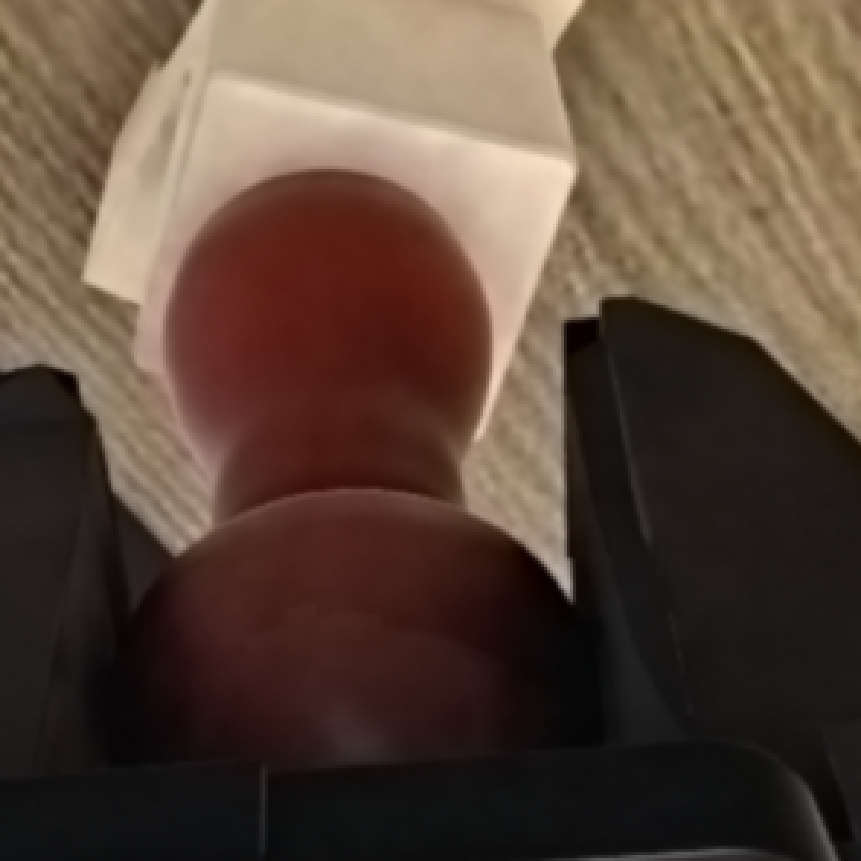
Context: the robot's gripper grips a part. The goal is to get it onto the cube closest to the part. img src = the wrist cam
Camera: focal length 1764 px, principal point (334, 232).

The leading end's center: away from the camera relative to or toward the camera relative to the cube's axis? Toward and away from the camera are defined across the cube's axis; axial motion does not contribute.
away

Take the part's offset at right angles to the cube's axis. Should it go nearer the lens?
Yes

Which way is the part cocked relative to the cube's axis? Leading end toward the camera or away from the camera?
away

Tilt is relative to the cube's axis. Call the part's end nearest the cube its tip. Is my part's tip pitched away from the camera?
Yes.

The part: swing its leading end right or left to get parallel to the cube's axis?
right

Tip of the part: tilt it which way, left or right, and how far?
2.7° to the right

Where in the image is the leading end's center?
(324, 299)

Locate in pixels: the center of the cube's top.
(351, 274)

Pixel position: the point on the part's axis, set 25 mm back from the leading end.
(337, 487)

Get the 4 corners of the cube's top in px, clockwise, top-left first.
(205, 69), (592, 165), (478, 453), (126, 374)

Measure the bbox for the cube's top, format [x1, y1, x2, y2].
[126, 69, 592, 453]

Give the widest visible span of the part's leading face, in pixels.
303

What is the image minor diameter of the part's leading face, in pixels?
262

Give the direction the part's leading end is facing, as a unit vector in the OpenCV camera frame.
[-0.04, -0.46, 0.88]

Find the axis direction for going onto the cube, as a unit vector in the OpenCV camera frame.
[0.01, -0.51, 0.86]

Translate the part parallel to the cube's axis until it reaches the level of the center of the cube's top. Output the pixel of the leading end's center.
(324, 284)

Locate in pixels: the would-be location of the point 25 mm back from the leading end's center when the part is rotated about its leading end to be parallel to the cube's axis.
(319, 502)
